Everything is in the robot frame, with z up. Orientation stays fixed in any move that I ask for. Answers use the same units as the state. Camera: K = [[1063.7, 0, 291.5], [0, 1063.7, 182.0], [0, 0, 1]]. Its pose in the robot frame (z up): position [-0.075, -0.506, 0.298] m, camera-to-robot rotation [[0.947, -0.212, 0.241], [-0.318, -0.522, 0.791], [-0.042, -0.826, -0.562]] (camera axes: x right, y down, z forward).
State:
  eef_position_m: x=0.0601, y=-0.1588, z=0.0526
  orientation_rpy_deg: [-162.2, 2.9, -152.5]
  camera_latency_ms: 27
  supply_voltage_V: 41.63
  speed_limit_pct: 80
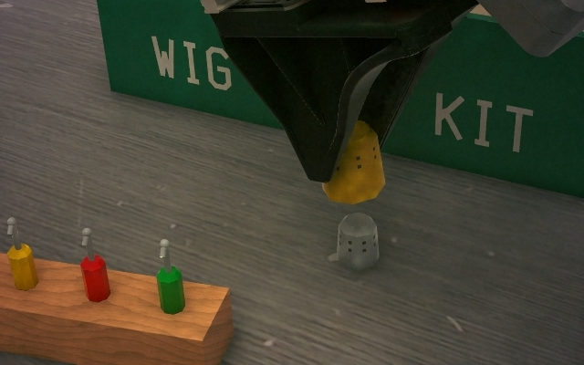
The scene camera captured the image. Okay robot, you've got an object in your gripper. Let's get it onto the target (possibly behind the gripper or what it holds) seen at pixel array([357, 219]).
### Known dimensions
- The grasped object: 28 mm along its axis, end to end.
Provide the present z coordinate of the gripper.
0.0526 m
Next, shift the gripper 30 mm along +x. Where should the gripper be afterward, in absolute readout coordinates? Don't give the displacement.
x=0.0901, y=-0.1588, z=0.0526
